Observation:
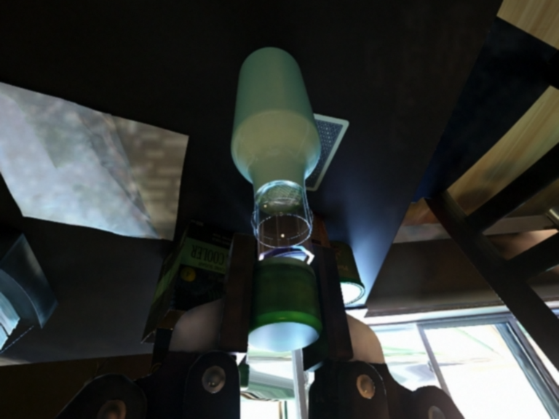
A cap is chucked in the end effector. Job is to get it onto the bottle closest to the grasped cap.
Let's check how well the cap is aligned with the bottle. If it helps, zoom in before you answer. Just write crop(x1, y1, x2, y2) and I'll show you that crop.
crop(210, 210, 350, 350)
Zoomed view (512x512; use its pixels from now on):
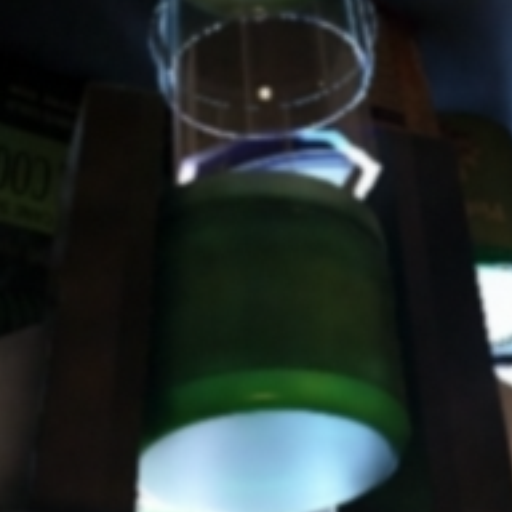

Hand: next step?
Tilt the cap's back end 6 degrees away from the viewer, pivoting on its leading end. Move the cap 2.9 mm to the right and 2.2 mm toward the viewer. Then slide it straight on.
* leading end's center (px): [250, 249]
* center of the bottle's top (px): [276, 185]
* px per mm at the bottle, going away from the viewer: 5.3
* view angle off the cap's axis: 56 degrees
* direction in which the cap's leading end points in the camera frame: [-0.05, -0.66, 0.74]
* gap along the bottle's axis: 5.5 mm
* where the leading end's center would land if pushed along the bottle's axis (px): [247, 199]
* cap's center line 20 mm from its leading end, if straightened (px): [264, 469]
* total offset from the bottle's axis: 3.7 mm
